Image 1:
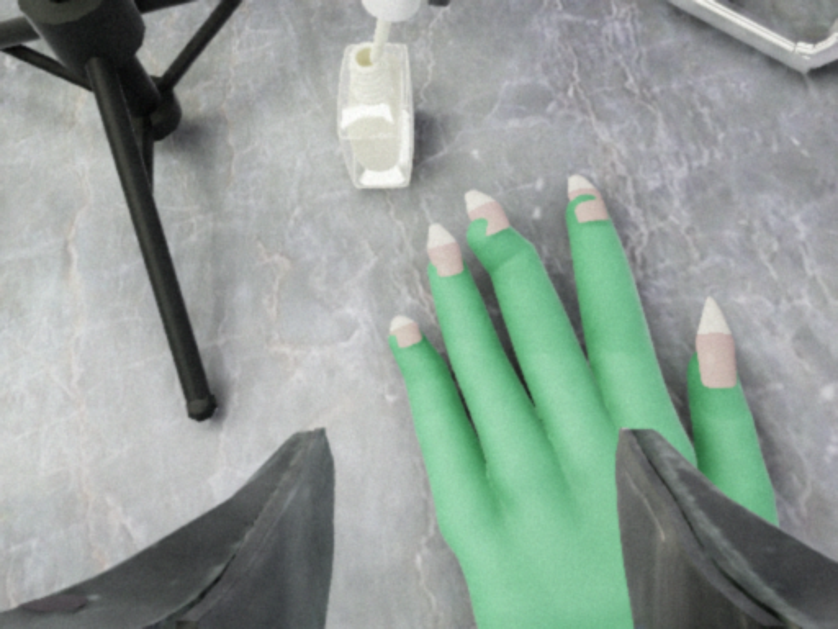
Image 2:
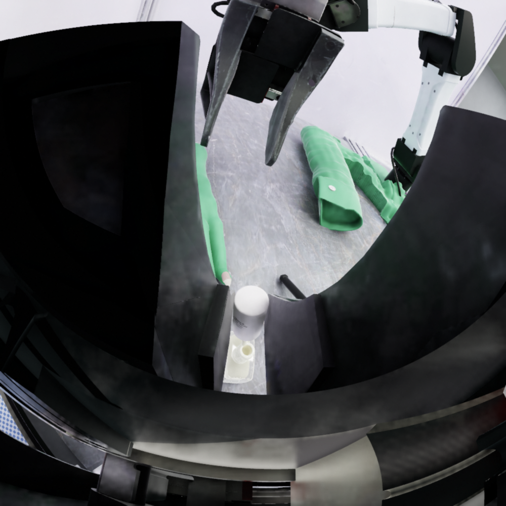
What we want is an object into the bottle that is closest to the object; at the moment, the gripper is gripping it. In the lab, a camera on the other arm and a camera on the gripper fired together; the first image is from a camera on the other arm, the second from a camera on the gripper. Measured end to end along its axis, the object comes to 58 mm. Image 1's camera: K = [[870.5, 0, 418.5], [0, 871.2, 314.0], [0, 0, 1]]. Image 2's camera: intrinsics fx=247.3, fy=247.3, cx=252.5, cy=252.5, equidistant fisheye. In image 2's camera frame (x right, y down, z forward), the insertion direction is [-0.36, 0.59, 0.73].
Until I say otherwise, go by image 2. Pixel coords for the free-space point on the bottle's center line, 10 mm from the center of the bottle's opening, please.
[252, 345]

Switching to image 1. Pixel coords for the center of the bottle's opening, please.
[366, 56]

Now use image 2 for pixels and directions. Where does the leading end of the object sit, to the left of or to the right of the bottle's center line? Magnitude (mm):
left, 2.7 mm

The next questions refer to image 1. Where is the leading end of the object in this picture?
[375, 61]

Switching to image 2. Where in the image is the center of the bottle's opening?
[247, 350]

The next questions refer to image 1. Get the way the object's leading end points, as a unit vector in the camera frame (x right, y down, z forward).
[-0.19, 0.34, 0.92]

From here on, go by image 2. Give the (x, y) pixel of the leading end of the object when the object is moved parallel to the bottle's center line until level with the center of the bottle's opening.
[243, 345]

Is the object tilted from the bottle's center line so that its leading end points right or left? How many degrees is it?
right, 16°

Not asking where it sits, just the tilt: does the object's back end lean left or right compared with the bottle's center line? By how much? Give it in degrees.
left, 16°

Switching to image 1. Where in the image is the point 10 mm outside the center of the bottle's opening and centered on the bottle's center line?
[361, 33]

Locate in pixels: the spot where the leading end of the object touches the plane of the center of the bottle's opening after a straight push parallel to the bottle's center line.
[376, 65]

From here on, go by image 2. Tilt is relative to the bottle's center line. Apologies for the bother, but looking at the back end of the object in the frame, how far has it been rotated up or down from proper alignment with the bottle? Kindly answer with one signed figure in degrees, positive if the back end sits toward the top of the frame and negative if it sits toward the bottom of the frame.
+2°

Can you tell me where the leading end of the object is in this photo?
[244, 344]

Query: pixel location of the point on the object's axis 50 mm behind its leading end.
[250, 308]

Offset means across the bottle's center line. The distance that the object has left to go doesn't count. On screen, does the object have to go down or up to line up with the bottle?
Down

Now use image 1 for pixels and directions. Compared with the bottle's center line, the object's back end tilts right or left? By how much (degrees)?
right, 16°
